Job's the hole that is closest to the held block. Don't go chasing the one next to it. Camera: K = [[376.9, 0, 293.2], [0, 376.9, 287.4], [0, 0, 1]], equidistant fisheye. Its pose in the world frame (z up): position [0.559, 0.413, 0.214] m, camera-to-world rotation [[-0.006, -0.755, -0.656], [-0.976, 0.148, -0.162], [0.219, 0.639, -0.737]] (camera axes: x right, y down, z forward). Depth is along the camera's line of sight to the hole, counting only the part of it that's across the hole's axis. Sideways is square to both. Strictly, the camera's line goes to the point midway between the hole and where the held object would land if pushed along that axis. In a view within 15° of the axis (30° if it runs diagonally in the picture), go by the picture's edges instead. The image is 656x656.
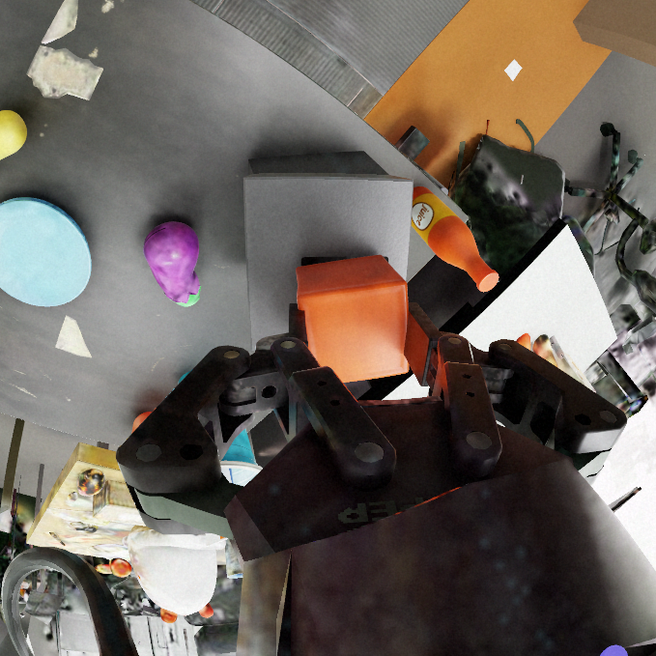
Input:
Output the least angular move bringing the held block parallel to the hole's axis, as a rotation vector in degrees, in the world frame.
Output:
[0, 1, 0]
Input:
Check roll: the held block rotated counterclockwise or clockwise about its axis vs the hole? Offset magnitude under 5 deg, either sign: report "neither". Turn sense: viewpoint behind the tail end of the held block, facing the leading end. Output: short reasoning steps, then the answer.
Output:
Across its leading end, its midline runs from x=300, y=305 to x=384, y=293
Matched to the hole, that would run from x=300, y=300 to x=384, y=299
So it's rolled about 8° counterclockwise
Final answer: counterclockwise
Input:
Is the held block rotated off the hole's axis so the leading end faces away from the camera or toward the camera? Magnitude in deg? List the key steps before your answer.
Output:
If it were straight, the held block would be seen about 23° from end-on
It's seen about 24° from end-on
Its tail end leans 24 - 23 = 1° away from the camera, so its leading end points toward the camera
Final answer: toward, 1 deg
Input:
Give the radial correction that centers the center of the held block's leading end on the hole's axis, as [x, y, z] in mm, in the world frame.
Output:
[0.4, -0.6, 0.0]
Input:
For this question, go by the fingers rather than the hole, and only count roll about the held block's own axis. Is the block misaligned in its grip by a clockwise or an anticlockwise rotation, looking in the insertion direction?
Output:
Anticlockwise
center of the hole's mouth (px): x=343, y=297
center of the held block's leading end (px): x=343, y=299
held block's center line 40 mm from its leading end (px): x=355, y=333
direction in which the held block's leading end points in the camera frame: [-0.01, -0.35, 0.94]
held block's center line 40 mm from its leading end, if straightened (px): x=354, y=332
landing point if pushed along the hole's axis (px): x=342, y=298
